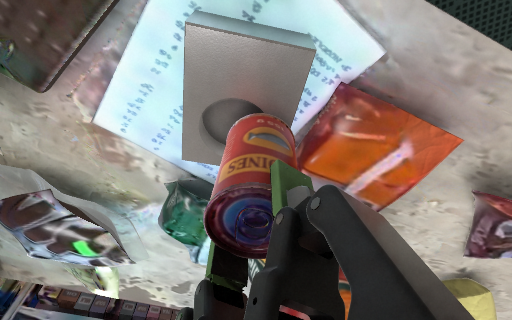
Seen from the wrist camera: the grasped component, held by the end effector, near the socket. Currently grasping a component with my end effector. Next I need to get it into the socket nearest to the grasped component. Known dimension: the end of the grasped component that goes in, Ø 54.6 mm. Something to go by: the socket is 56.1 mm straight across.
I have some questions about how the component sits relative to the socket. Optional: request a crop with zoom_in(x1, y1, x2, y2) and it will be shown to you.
zoom_in(150, 10, 430, 290)
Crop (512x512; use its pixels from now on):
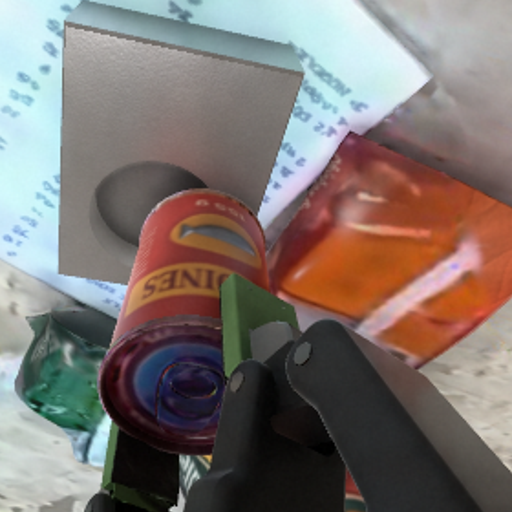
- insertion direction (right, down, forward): [0.02, -0.64, 0.77]
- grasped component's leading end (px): [202, 247]
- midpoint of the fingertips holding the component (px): [198, 343]
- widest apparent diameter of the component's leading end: 125 px
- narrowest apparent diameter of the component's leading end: 109 px
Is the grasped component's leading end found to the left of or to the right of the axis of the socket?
right
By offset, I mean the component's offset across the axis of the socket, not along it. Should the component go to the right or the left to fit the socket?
It should go to the left.
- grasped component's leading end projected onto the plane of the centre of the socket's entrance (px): [202, 242]
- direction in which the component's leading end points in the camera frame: [0.06, -0.54, 0.84]
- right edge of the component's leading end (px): [265, 253]
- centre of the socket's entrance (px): [154, 221]
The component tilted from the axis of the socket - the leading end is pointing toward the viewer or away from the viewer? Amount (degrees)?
7° away
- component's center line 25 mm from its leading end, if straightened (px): [201, 285]
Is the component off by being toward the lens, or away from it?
Away from the lens, 9.0 mm.
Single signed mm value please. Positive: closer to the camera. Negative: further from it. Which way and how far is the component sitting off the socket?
-9.0
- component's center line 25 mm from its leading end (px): [199, 278]
